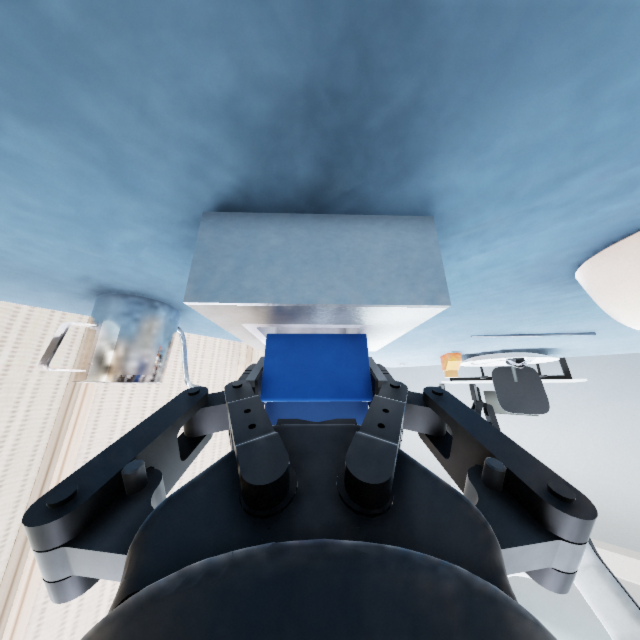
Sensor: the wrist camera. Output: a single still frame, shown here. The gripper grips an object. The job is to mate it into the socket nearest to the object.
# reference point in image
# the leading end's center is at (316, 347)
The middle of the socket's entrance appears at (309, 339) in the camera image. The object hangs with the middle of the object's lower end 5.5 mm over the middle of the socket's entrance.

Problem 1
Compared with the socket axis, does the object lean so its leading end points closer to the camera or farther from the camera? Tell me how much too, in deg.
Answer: Farther, 5 degrees
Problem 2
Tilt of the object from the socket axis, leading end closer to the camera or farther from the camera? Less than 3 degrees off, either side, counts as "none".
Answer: Farther
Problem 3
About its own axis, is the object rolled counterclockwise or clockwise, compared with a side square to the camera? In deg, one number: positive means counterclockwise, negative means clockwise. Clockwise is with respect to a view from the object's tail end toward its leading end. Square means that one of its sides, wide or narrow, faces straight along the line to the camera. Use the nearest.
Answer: 0
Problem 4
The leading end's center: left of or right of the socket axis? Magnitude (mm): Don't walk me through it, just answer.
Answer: Right, 5.1 mm
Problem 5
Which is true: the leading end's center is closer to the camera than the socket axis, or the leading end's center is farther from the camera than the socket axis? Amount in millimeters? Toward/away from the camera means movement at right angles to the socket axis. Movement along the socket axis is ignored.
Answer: Hard to tell from this view: somewhere between 8.0 mm closer and 7.0 mm farther. A closer look or another angle would help.
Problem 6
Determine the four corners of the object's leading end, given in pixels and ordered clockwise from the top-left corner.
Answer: (265, 333), (367, 333), (351, 357), (280, 357)
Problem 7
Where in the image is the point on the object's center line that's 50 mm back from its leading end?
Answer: (316, 420)
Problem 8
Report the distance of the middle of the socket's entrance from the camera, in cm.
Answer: 15.9 cm
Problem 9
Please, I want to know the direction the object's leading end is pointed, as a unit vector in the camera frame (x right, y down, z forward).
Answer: [-0.01, -0.92, 0.40]
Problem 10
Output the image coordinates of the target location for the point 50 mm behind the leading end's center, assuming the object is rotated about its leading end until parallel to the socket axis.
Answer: (315, 419)
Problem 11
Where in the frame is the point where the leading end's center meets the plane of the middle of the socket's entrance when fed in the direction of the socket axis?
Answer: (316, 340)
